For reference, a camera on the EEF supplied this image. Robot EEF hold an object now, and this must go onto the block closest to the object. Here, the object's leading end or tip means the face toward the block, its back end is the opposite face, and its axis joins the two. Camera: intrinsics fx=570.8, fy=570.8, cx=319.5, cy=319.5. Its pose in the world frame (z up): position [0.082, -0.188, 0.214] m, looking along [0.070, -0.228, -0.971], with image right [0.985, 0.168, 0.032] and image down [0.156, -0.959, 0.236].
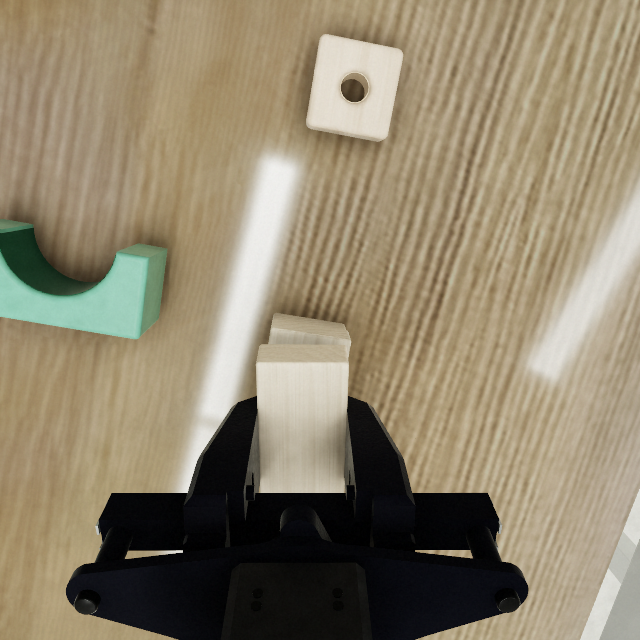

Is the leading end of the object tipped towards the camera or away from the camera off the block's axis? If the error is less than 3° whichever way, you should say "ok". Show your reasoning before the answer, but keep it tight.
Leading end at (302, 420)
10 mm back along its center line: (302, 437)
If it were straight, that would be at (303, 433)
The difference has a component of 4.5 px away from the camera
At about 2.88 px/mm, that's 4.5 / 2.88 = 1.6 mm
Its back end leans asin(1.6 / 10) = 9° that way, so its leading end points towards the camera
Answer: Towards

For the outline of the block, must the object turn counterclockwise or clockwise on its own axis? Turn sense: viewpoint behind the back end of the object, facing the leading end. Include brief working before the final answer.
Across its leading end, its midline runs from (261, 420) to (344, 420)
Matched to the block, that would run from (262, 414) to (343, 426)
So it's rolled about 9° counterclockwise
Answer: Clockwise

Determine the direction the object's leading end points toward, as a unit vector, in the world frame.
[-0.01, 0.16, -0.99]

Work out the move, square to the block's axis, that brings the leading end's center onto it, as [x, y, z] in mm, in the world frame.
[-1.7, 0.0, 0.0]

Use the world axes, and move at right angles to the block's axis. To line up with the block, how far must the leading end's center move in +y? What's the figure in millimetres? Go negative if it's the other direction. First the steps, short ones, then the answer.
Move right ≈ -1.7 mm, along [0.99, 0.16, 0.00]
Move away from the camera ≈ -0.2 mm, along [0.16, -0.99, 0.00]
y: -1.7 × 0.16 + -0.2 × -0.99 = -0.1 mm
Answer: -0.1

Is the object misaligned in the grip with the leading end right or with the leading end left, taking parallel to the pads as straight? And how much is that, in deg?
0°

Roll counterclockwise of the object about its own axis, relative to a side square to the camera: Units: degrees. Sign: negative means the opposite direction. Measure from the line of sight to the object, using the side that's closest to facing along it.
1

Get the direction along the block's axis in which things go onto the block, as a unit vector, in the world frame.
[0.00, 0.00, -1.00]
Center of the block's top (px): (297, 412)
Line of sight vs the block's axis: 23°
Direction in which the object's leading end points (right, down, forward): [-0.01, -0.39, 0.92]
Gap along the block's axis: 6.3 mm
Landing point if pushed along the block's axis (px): (302, 413)
